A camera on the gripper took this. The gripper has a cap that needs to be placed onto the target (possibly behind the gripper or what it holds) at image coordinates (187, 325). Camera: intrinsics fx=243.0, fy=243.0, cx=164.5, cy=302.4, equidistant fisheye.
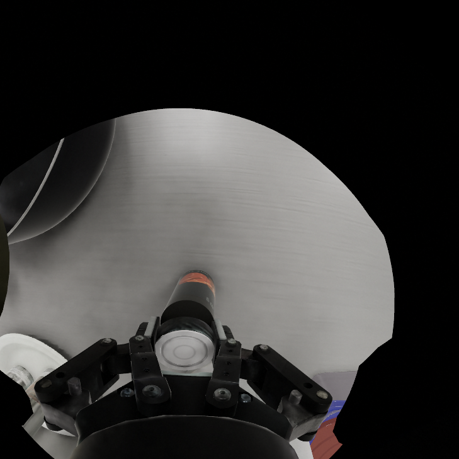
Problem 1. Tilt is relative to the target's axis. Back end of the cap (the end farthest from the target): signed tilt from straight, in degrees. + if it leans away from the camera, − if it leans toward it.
15°
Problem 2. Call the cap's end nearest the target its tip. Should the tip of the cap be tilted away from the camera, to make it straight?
Yes
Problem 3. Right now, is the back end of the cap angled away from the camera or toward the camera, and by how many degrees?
Away from the camera, 15 degrees
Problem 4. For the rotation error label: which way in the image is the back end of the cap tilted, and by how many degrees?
Right, 9°
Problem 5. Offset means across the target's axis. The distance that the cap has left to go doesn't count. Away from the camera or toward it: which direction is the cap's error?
Away from the camera.
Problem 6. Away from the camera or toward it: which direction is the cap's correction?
Toward the camera.
